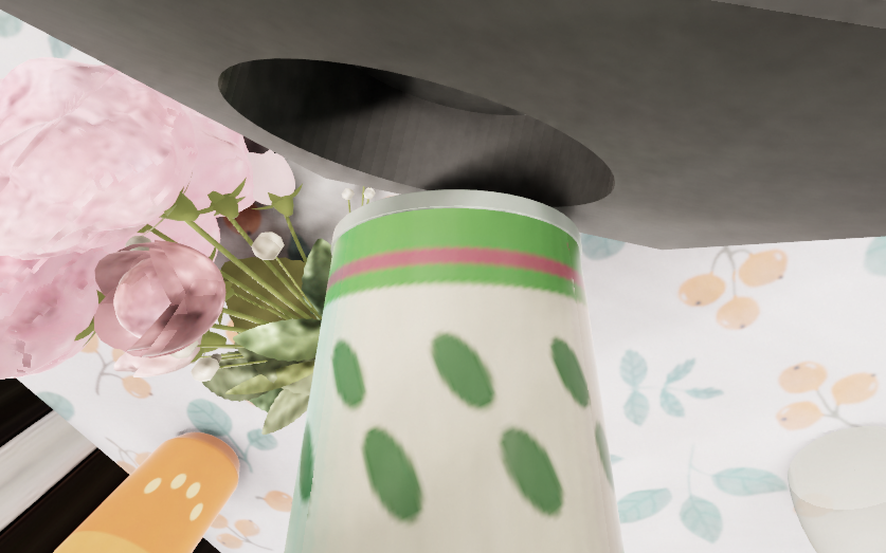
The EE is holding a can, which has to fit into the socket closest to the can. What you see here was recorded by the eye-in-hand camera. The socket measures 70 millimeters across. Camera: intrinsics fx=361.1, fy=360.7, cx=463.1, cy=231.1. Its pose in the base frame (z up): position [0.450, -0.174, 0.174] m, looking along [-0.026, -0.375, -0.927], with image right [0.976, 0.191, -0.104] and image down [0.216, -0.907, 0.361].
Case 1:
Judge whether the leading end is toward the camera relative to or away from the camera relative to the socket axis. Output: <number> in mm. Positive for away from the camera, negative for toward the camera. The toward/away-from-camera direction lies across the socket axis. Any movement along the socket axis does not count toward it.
+30

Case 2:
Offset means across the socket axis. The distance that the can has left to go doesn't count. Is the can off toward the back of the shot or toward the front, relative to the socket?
Toward the back

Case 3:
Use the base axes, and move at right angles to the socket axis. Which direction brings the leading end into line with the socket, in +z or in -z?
+z

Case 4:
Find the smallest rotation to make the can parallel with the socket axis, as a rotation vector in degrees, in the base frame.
[21, -5, -11]

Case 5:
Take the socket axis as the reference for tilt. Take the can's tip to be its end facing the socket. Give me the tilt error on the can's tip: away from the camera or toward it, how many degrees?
Away from the camera, 22°

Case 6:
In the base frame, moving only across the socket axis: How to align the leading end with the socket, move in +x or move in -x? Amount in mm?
-x, 9 mm

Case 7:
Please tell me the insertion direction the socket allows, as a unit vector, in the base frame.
[0.00, 0.90, -0.44]

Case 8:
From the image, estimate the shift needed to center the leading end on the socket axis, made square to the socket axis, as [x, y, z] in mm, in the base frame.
[-8.9, 13.6, 28.0]

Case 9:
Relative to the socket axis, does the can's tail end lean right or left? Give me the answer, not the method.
right

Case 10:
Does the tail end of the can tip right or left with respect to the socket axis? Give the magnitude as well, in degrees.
right, 10 degrees
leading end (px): (457, 251)
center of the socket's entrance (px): (426, 161)
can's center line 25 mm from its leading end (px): (456, 343)
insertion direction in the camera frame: [0.22, -0.97, 0.07]
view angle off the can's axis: 68 degrees
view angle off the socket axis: 77 degrees
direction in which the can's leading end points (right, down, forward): [0.00, -0.91, 0.42]
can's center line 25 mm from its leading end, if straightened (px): (437, 339)
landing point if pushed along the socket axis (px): (469, 197)
